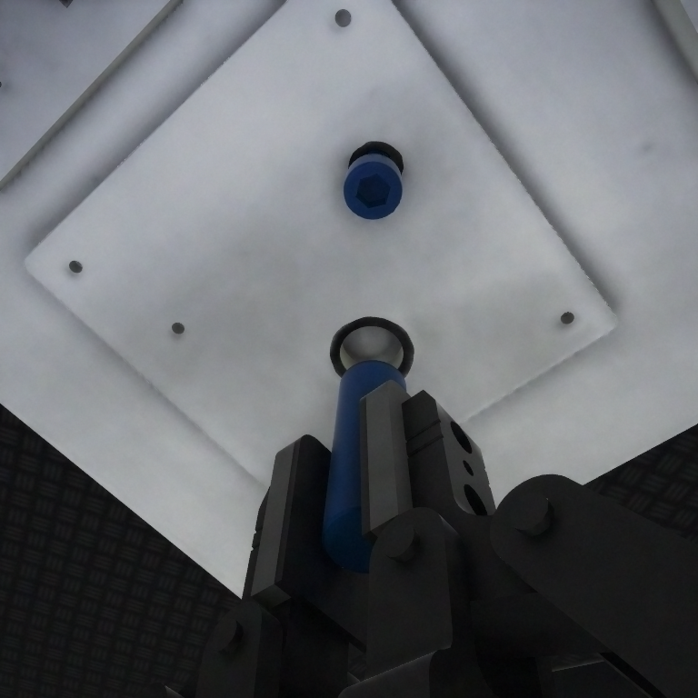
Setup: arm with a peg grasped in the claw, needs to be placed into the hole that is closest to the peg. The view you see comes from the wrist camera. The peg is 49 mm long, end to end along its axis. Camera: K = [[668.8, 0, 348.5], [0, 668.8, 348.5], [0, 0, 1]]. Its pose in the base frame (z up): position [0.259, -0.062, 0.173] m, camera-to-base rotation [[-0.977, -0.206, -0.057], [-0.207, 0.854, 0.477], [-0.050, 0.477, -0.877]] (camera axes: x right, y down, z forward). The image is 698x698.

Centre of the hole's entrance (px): x=371, y=354
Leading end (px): x=372, y=387
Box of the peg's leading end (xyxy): [339, 359, 406, 415]
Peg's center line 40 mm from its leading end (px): x=368, y=506
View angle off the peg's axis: 32 deg
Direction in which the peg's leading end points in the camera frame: [0.05, -0.48, 0.87]
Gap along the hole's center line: 24.9 mm
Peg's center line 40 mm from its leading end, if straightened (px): x=368, y=505
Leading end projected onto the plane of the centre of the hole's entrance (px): x=374, y=338
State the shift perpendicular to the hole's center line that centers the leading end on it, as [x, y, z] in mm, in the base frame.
[-0.3, 5.0, 0.0]
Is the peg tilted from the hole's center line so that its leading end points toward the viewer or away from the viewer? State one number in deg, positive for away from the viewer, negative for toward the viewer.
0
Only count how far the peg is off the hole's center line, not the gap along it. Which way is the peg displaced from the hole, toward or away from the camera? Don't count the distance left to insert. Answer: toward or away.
toward
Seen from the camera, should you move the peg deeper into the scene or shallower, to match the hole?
Deeper
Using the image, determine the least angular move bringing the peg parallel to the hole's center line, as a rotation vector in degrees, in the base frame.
[0, 0, 0]
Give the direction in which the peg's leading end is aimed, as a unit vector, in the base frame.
[0.00, -0.01, -1.00]
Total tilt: 0 deg
